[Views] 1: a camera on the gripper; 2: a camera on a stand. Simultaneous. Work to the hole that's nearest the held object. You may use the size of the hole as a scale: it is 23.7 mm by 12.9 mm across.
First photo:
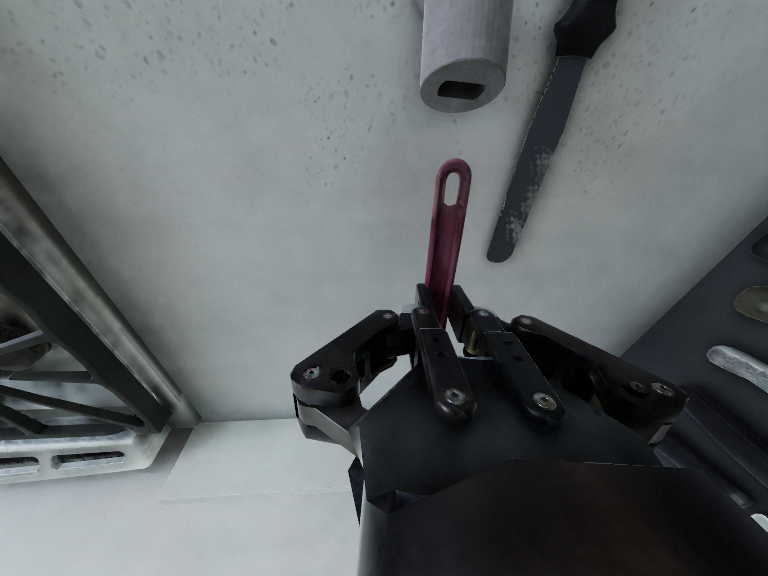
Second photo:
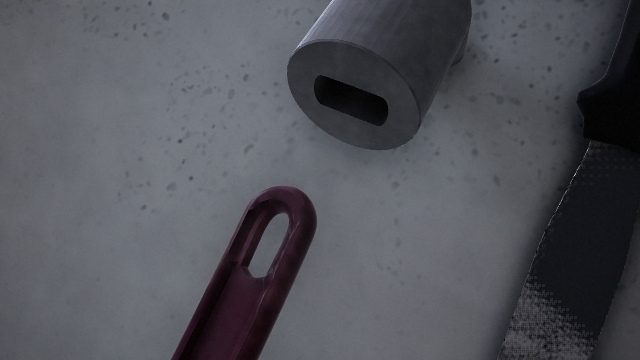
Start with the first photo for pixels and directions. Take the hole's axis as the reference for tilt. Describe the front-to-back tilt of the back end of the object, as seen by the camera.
Leaning away from the camera
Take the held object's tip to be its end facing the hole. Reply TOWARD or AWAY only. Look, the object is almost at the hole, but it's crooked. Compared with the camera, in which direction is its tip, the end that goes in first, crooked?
TOWARD
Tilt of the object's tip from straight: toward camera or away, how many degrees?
Toward, 14°
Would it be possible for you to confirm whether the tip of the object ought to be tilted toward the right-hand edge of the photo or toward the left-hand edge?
It ought to be tilted toward the left-hand edge.
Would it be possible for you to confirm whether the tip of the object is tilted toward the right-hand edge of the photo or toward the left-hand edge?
It is tilted toward the right-hand edge.
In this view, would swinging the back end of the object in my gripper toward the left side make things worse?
Yes
